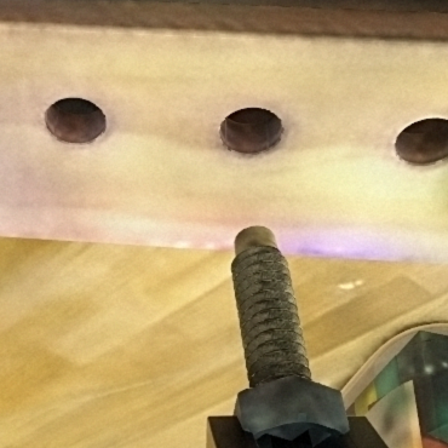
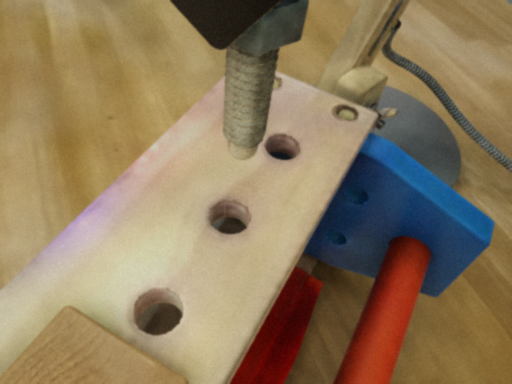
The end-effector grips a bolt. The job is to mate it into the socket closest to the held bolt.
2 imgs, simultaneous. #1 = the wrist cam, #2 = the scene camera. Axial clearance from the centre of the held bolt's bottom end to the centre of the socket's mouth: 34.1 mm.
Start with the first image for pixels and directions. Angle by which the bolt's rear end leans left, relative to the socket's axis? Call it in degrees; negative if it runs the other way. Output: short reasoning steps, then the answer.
Leading end at [254, 238]
30 mm back along its center line: [274, 354]
If it were straight, that would be at [258, 358]
The difference has a component of 16.5 px right
At about 5.44 px/mm, that's 16.5 / 5.44 = 3.0 mm
Its rear end leans asin(3.0 / 30) = 6° that way, so its leading end points left
=> -6
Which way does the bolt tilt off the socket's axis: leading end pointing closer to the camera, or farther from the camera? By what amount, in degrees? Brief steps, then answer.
If it were straight, the bolt would be seen about 49° from end-on
It's seen about 47° from end-on
Its rear end leans 49 - 47 = 2° closer to the camera, so its leading end points farther from the camera
=> farther, 2 degrees
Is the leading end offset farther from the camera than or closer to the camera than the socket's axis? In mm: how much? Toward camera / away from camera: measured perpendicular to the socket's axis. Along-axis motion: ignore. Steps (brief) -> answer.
The first image: leading end at [254, 238], socket at [250, 132]
The second image: leading end at [242, 149], socket at [230, 216]
Let g be the gap along the axis, d the offset away from the first image's camera, and s the offset to the right in the first image
s ≈ -0.1 mm
In the first image it looks 21.7 mm out along the axis: 0.68 g + 0.73 d = 21.7
In the second image it looks 2.0 mm across the axis (right is positive): -0.95 d - 0.3 s = 2.0
Solving: g = 34.1 mm, d = -2.1 mm
=> closer, 2.1 mm
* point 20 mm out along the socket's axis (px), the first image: [253, 195]
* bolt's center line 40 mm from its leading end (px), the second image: [254, 28]
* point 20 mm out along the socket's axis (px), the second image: [232, 179]
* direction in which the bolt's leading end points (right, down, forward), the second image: [-0.09, 0.53, 0.84]
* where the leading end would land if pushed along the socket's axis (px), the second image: [235, 218]
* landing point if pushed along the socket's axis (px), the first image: [250, 125]
